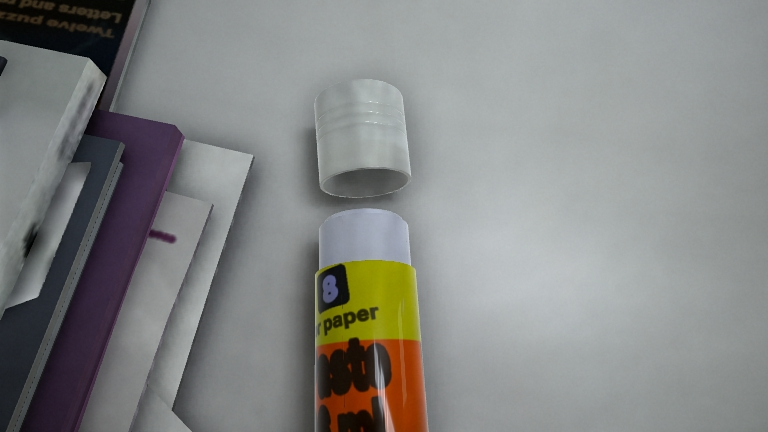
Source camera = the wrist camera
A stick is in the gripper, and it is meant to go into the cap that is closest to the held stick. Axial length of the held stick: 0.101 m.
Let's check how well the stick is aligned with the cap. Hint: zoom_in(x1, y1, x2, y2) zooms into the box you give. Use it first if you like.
zoom_in(190, 72, 550, 432)
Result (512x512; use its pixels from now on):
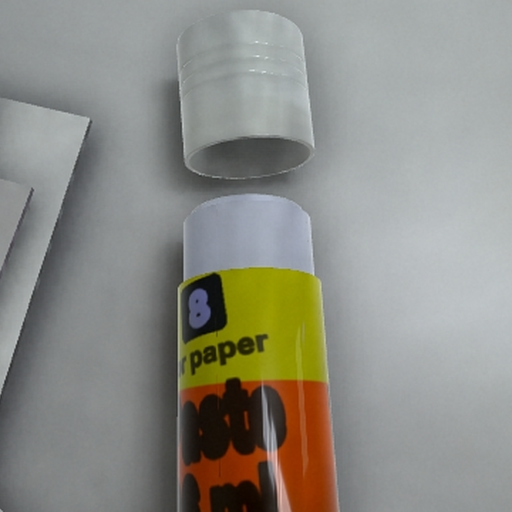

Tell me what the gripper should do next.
Swing the stick's back end 2 degrees right and 7 degrees away from the camera, pivoting on its leading end. Shift the stick 2 mm right and 2 mm away from the camera. Then guide it straight in.

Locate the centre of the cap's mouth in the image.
[250, 159]

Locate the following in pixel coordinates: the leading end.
[246, 214]

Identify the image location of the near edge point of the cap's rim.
[248, 137]

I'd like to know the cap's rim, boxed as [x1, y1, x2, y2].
[188, 137, 310, 177]

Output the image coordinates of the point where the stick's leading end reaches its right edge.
[303, 211]

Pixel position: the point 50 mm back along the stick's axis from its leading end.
[256, 465]

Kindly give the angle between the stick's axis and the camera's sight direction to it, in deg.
69 degrees

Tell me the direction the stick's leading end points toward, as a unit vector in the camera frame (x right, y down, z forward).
[-0.05, -0.93, 0.37]

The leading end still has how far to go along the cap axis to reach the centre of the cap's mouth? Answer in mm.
13 mm

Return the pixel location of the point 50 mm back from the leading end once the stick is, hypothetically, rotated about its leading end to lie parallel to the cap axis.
[268, 462]

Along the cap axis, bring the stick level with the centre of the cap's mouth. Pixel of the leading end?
[241, 156]

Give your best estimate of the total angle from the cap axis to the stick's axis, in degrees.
7 degrees
